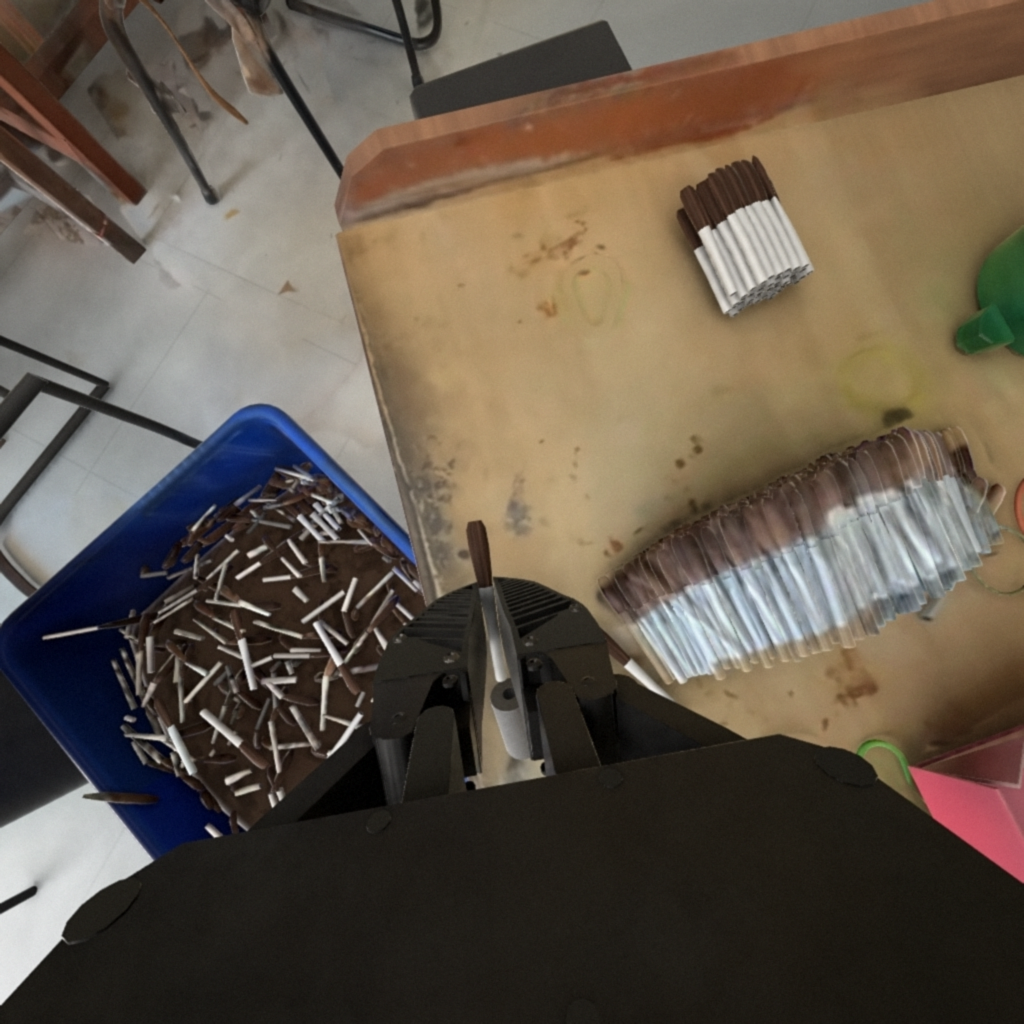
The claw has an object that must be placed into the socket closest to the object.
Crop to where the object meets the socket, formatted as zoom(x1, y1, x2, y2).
zoom(450, 570, 590, 710)
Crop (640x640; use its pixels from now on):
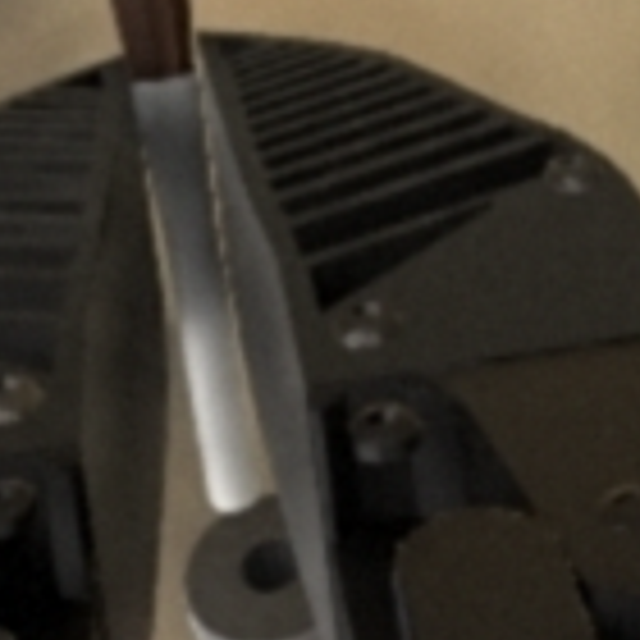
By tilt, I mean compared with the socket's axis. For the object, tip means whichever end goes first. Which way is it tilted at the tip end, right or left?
left
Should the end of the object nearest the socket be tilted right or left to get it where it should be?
right
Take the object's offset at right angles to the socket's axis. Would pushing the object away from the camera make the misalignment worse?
No
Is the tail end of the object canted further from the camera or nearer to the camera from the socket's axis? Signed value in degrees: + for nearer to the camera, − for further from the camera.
-13
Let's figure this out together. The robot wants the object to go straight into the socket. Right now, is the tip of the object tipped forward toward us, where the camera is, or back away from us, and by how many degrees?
Forward toward us, 13 degrees.
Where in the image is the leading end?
[235, 495]
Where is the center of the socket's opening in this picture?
[270, 566]
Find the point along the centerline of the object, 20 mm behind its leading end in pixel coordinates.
[199, 290]
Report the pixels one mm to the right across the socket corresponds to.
11.1
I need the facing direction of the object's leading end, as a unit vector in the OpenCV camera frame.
[0.15, 0.97, 0.20]
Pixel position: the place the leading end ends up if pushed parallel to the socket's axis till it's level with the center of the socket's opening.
[261, 578]
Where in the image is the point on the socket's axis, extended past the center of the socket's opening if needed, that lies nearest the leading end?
[245, 483]
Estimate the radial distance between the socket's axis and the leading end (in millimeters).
1.5
